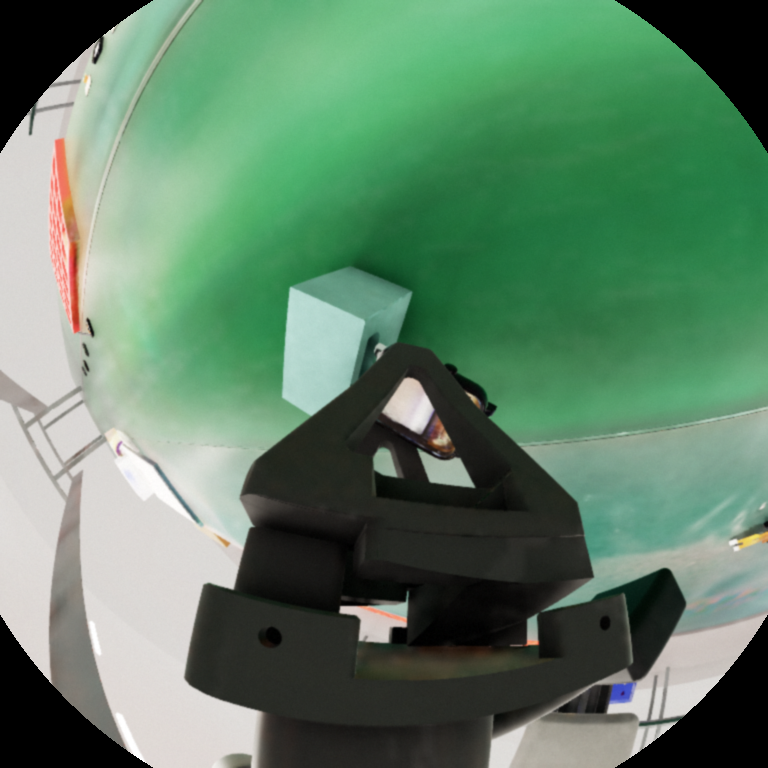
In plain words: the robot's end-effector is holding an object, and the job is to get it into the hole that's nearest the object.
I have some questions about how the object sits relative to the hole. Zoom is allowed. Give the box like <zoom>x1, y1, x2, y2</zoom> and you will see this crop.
<zoom>320, 300, 490, 470</zoom>
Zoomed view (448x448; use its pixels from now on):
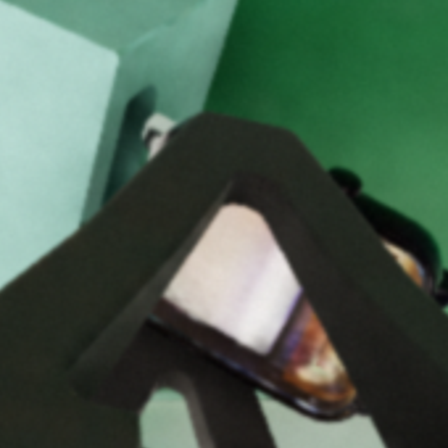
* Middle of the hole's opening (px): (119, 188)
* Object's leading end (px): (125, 191)
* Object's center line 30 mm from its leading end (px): (293, 284)
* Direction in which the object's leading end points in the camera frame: [-0.85, -0.47, 0.23]
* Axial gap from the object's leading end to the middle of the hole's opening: 3 mm
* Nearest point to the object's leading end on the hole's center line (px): (133, 195)
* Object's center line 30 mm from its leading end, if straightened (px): (294, 281)
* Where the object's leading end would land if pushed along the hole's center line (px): (111, 184)
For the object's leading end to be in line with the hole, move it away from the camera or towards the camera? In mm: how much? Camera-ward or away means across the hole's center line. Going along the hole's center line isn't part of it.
Away, 5 mm
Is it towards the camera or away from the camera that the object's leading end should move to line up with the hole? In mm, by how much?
Away, 5 mm
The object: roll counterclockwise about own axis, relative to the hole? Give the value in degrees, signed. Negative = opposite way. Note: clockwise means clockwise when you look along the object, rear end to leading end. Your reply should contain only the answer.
-3
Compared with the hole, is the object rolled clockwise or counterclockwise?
Clockwise
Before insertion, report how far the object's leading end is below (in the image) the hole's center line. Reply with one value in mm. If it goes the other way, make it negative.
0
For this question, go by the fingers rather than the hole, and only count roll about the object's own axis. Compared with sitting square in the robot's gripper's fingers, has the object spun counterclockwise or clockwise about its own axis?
Clockwise
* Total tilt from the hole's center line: 1°
